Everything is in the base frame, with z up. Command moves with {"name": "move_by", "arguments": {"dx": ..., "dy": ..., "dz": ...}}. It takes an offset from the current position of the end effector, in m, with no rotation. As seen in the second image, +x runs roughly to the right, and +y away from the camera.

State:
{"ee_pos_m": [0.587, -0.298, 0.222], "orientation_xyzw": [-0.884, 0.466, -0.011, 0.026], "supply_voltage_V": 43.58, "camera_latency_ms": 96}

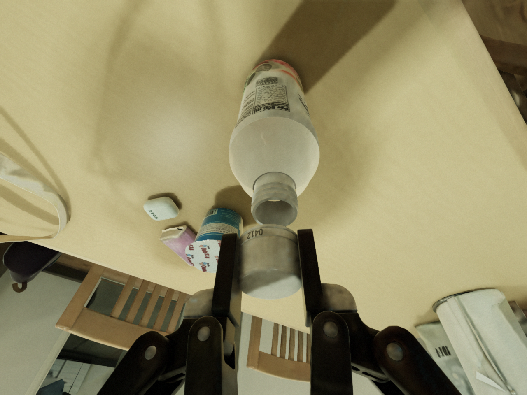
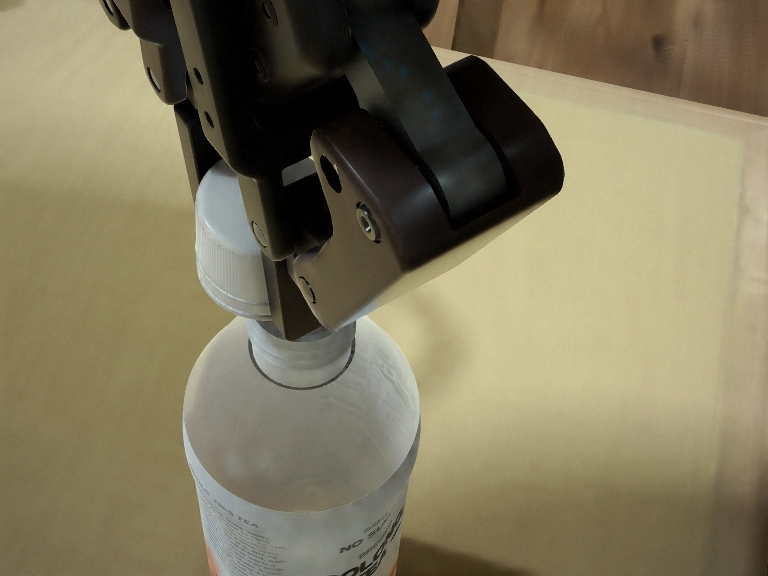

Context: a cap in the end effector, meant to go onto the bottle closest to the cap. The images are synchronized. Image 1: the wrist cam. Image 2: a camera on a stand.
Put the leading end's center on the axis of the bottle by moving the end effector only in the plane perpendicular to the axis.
{"name": "move_by", "arguments": {"dx": 0.007, "dy": 0.001, "dz": 0.000}}
